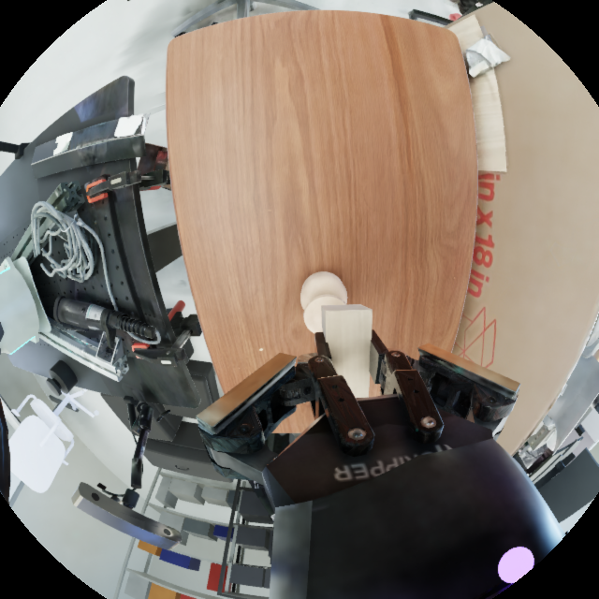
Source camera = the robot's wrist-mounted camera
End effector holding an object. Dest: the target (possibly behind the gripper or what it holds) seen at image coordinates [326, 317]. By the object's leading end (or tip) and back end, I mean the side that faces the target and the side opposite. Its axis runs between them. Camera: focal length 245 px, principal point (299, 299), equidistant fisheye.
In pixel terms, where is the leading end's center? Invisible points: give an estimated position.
(341, 345)

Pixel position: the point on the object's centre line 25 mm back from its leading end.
(347, 356)

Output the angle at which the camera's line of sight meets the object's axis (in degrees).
19°

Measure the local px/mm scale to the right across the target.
1.1

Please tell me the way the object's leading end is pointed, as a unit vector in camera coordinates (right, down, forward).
[0.01, -0.10, 0.99]

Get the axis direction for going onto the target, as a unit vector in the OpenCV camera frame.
[0.03, -0.42, 0.91]

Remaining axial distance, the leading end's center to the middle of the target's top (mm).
40.5 mm

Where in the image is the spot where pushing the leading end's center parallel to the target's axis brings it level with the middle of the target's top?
(335, 318)

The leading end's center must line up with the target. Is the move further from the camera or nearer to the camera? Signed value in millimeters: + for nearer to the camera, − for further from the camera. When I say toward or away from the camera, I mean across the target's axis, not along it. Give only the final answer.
+2.7

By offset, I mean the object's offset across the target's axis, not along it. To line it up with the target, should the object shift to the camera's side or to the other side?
the camera's side

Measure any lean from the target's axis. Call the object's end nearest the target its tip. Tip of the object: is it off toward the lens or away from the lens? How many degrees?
Away from the lens, 19°

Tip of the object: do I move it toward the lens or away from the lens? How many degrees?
Toward the lens, 19°

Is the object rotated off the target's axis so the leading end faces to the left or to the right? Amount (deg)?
Left, 5°

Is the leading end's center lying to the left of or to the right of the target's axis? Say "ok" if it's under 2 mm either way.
Right

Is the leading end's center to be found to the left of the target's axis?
No
